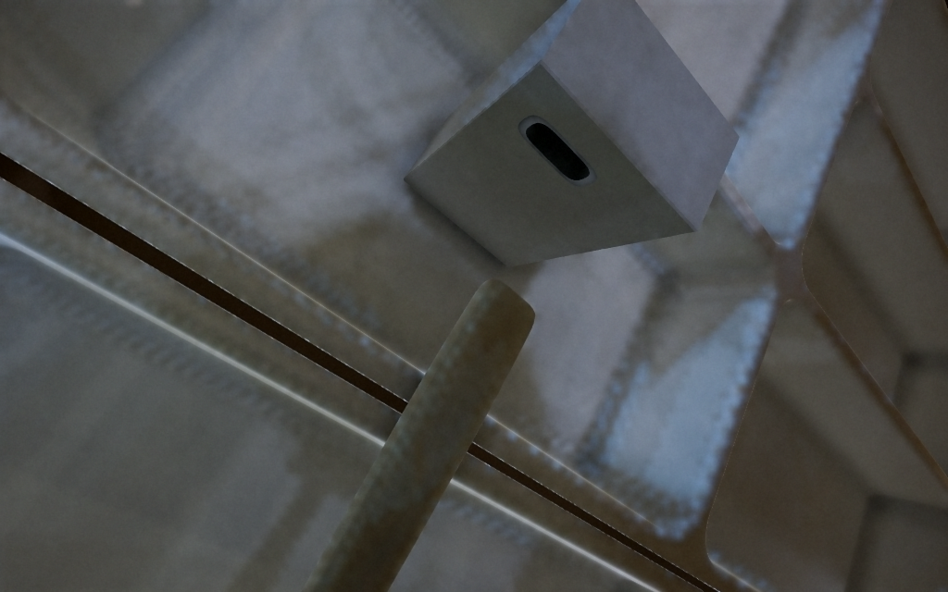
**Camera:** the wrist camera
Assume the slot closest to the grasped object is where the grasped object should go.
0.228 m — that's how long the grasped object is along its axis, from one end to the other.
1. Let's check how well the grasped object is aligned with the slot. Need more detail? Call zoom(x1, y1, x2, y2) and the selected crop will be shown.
zoom(250, 0, 770, 520)
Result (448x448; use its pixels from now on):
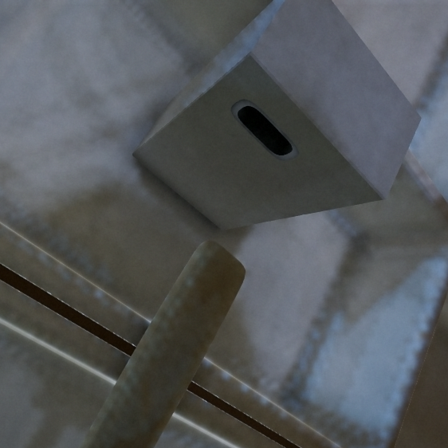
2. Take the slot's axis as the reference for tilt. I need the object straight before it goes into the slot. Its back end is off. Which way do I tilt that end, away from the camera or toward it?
Away from the camera.
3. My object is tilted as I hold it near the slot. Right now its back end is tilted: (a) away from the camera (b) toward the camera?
b
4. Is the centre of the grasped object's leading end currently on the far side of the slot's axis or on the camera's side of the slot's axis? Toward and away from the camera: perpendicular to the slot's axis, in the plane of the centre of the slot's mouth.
Far side
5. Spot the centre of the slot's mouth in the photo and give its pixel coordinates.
[265, 131]
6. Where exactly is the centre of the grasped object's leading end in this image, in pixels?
[227, 252]
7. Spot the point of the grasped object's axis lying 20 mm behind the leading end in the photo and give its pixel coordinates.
[187, 322]
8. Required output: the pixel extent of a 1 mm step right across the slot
3.9
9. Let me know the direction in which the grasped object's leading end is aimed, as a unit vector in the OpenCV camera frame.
[0.48, -0.79, 0.38]
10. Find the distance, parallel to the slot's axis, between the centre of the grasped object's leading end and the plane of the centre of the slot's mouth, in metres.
0.0313 m
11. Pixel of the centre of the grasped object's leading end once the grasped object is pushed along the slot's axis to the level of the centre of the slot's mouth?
[281, 157]
